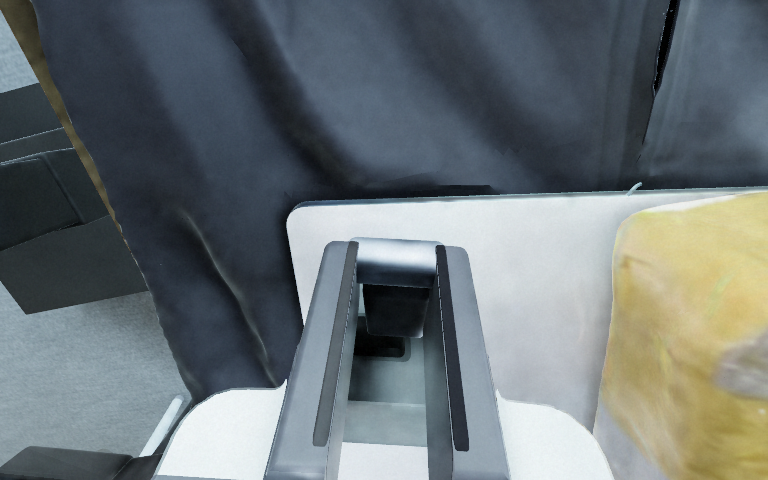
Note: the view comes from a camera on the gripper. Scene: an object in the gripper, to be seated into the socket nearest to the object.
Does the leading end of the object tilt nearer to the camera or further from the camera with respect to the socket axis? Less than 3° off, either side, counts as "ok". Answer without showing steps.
ok
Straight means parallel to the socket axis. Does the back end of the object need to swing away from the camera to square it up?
Yes
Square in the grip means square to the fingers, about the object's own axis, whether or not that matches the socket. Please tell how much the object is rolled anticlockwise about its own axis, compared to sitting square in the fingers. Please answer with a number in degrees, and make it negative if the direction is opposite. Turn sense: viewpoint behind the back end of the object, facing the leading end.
-1
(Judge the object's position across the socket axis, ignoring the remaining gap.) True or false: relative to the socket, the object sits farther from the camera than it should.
True
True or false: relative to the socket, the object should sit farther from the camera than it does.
False
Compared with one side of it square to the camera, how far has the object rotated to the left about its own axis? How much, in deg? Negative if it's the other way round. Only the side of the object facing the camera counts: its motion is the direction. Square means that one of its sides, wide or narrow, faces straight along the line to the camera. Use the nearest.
1
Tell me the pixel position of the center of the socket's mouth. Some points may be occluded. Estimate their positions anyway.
(373, 335)
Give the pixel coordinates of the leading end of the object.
(395, 322)
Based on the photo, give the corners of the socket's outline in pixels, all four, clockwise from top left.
(344, 315), (405, 318), (404, 357), (338, 354)
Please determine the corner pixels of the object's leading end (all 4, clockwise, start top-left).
(369, 305), (423, 308), (423, 340), (366, 337)
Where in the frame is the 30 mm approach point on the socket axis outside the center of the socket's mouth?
(367, 241)
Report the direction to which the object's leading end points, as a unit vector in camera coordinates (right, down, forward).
[0.01, 0.70, 0.71]
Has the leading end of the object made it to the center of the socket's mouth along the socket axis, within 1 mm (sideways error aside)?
yes
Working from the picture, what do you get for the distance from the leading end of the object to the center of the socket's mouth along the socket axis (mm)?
0.2
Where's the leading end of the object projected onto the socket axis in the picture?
(373, 335)
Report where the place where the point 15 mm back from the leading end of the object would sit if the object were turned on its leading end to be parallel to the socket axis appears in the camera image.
(396, 282)
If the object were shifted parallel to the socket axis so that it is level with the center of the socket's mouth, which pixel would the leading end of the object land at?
(395, 322)
